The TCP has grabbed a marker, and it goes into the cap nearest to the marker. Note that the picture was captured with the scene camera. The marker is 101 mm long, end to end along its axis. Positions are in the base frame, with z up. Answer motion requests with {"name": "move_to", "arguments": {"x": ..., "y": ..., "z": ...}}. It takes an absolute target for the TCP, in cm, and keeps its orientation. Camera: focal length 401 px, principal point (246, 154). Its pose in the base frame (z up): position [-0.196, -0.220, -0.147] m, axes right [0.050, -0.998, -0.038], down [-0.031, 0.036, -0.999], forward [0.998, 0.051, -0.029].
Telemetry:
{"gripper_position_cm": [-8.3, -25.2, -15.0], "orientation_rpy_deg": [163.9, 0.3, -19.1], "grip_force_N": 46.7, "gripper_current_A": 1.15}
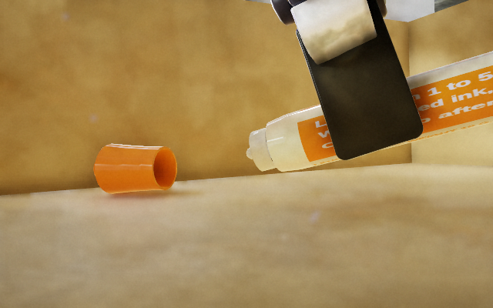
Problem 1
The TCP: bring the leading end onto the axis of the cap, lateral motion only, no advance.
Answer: {"name": "move_to", "arguments": {"x": -8.0, "y": -25.3, "z": -15.4}}

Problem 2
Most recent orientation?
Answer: [163.9, 0.3, -19.1]
